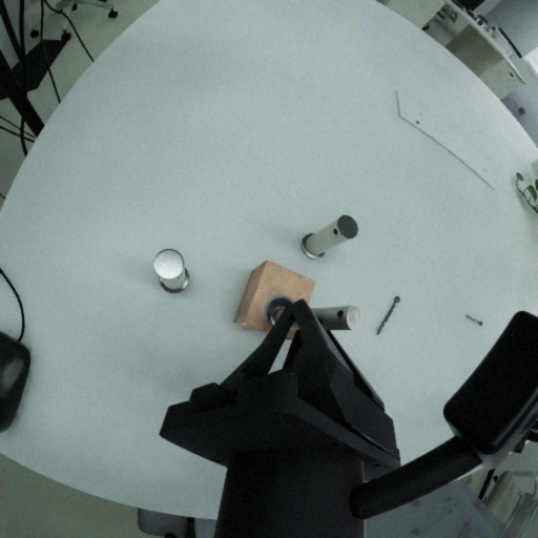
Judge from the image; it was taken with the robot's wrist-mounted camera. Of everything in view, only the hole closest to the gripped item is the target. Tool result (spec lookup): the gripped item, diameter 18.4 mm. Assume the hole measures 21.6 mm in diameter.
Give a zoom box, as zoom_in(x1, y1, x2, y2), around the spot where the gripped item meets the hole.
zoom_in(210, 250, 330, 370)
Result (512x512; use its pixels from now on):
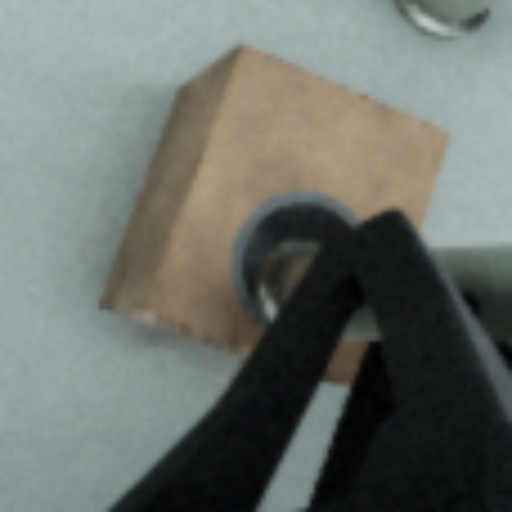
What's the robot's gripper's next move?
Swing the gripped item's back end 21° nearer to the camera, pivoting on its leading end. Move the gripped item 5.0 mm toward the top of the picture and 2.8 mm further from the camera. Then push it straight in.
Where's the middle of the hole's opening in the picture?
(304, 266)
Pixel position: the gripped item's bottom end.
(296, 296)
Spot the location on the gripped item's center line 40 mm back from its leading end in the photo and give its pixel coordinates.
(480, 293)
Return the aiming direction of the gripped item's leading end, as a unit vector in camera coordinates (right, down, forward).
[-0.61, 0.15, 0.78]
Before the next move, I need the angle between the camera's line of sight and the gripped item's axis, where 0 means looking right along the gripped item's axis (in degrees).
40°
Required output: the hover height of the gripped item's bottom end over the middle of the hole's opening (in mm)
3.5 mm
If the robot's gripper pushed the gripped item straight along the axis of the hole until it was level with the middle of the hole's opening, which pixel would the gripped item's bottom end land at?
(289, 296)
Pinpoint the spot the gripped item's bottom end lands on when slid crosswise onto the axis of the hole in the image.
(311, 265)
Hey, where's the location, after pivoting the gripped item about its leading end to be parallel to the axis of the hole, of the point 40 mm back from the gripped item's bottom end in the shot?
(393, 297)
